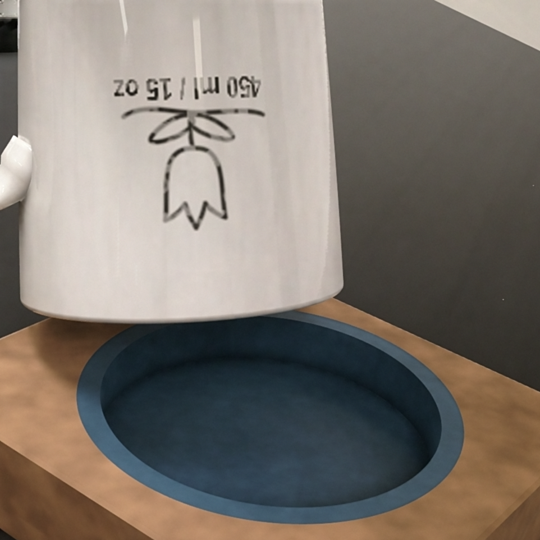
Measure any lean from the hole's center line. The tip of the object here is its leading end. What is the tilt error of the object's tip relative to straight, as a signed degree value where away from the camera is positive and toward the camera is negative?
-17.5°

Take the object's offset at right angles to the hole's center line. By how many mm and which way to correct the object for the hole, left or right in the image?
26.0 mm right

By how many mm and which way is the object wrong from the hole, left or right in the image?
26.0 mm left

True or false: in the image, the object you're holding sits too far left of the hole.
True

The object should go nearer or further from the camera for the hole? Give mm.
Nearer, 23.8 mm.

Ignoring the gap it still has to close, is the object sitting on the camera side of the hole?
No

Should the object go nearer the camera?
Yes

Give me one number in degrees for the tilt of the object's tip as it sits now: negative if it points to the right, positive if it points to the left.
-8.7°

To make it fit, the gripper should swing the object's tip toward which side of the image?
Left

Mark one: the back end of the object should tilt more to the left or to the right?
right
